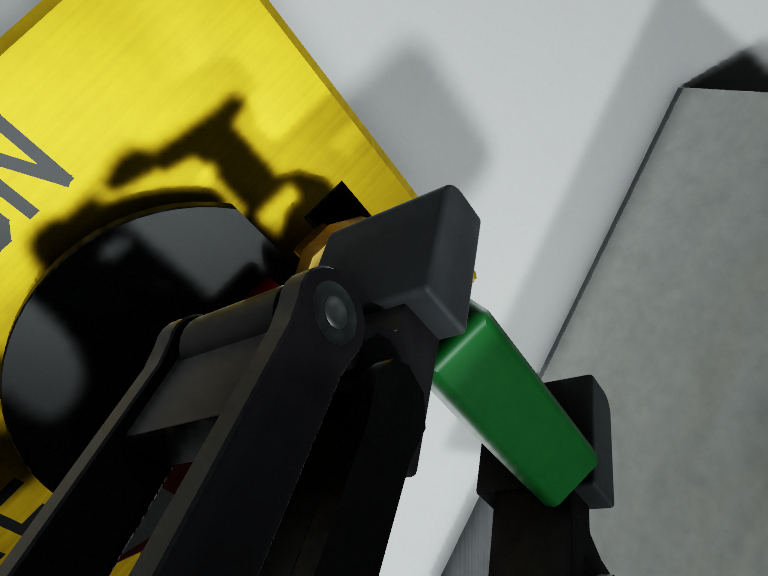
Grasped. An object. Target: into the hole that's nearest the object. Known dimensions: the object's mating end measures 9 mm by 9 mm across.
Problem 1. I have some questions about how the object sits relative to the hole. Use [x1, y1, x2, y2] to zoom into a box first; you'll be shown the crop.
[230, 160, 410, 340]
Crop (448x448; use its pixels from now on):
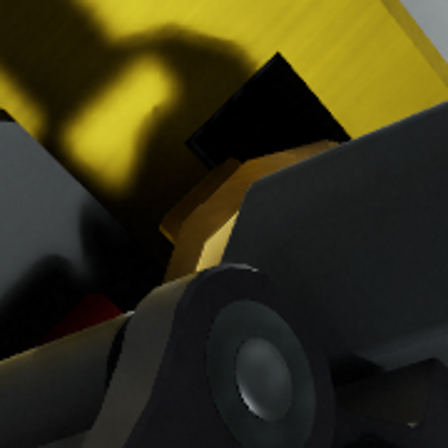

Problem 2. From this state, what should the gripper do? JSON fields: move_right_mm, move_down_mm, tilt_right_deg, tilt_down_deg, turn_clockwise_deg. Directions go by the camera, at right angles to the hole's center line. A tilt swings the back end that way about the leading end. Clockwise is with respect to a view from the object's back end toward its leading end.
{"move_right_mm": 6.0, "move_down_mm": -5.9, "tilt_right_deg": 1, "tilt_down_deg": -1, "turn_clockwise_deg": -1}

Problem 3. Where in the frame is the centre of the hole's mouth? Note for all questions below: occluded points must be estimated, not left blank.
(271, 142)

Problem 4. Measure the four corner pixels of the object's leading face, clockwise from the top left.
(155, 217), (220, 154), (274, 215), (211, 276)

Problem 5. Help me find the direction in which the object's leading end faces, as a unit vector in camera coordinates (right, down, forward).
[-0.42, -0.33, 0.84]

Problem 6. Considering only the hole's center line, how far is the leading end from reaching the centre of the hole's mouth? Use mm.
1.0 mm

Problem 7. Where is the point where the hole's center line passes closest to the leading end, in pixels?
(275, 144)

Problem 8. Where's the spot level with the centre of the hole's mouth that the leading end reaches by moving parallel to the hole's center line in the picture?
(212, 213)

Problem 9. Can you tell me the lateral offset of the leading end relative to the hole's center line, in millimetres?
8.4 mm
